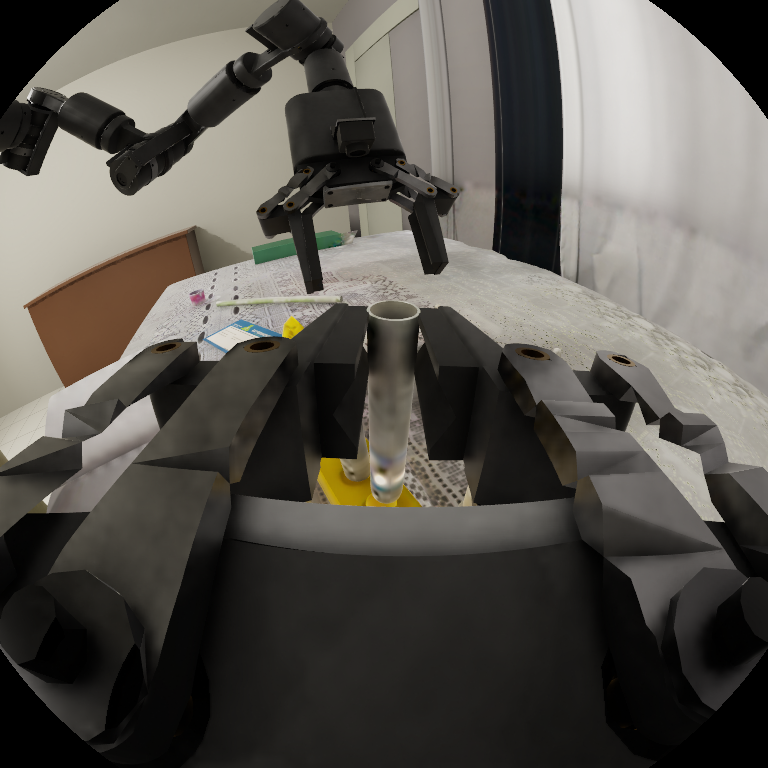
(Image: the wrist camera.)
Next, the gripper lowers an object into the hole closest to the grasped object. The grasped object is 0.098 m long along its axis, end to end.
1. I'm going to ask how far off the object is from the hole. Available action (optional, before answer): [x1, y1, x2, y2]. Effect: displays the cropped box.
[320, 390, 470, 540]
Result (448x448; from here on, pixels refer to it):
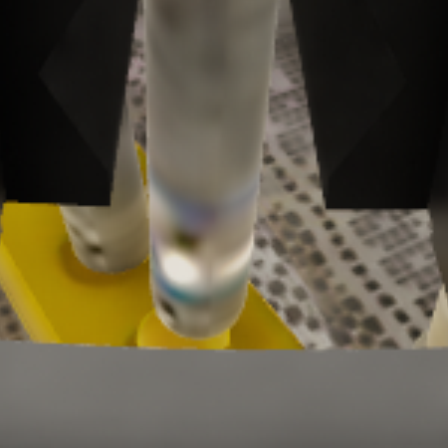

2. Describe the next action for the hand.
Swing the object's rear end 5 degrees to the left, pivoting on its bottom. Move the object 3.1 mm to the left and 3.0 mm away from the viewer. Then guide it straight in.
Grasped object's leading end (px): (198, 312)
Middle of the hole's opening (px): (183, 336)
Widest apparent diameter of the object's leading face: 77 px
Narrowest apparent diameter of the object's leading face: 62 px
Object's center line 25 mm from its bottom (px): (202, 219)
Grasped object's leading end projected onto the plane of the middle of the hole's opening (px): (202, 347)
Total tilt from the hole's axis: 5 degrees
